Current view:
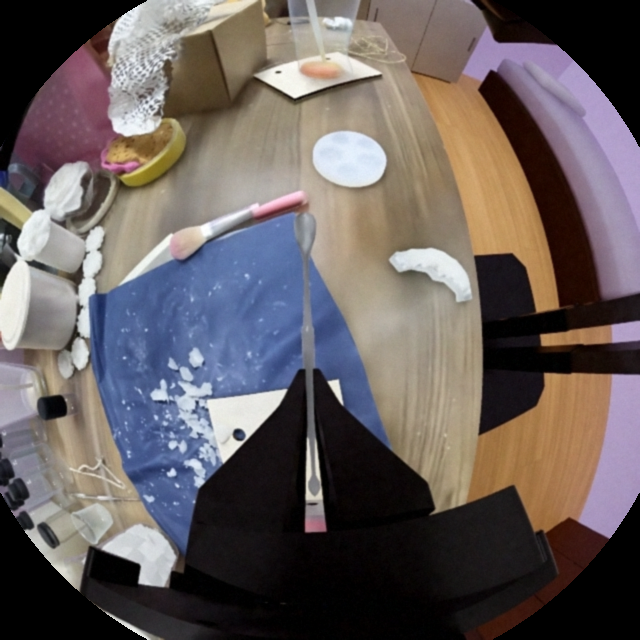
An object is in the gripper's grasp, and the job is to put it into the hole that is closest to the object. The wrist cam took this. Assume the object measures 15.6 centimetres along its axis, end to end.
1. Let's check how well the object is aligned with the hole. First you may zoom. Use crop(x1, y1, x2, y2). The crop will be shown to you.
crop(270, 430, 370, 530)
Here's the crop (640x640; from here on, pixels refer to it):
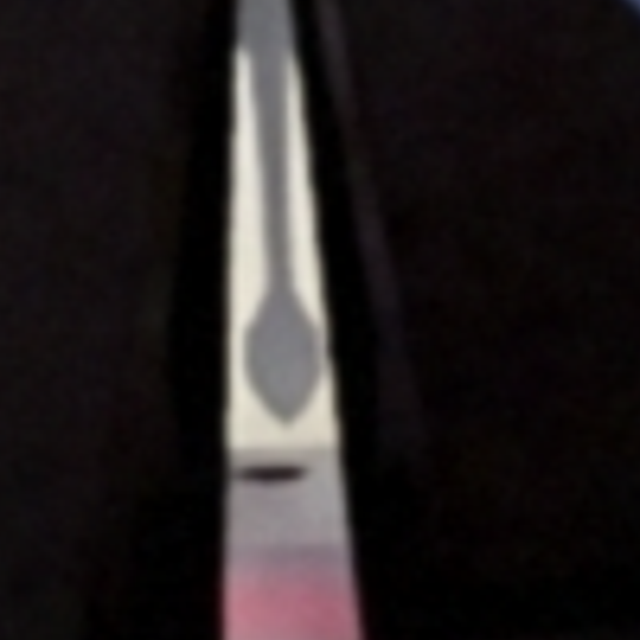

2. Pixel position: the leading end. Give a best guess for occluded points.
(287,427)

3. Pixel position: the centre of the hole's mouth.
(270,474)

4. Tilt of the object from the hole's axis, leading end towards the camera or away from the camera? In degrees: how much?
4.3° towards

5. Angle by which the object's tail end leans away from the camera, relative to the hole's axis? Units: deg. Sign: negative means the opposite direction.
4.3

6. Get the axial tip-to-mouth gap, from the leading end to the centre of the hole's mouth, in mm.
10

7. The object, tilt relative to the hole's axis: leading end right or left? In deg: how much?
1.0° left

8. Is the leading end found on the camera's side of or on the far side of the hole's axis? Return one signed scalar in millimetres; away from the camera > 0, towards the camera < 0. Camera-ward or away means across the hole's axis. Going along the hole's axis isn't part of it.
-1

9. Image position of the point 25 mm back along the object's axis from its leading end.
(278,254)

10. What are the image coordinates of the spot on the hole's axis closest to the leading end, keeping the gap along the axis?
(265,423)

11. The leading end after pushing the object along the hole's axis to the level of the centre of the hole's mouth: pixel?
(291,478)

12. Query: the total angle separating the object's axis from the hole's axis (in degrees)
4.4
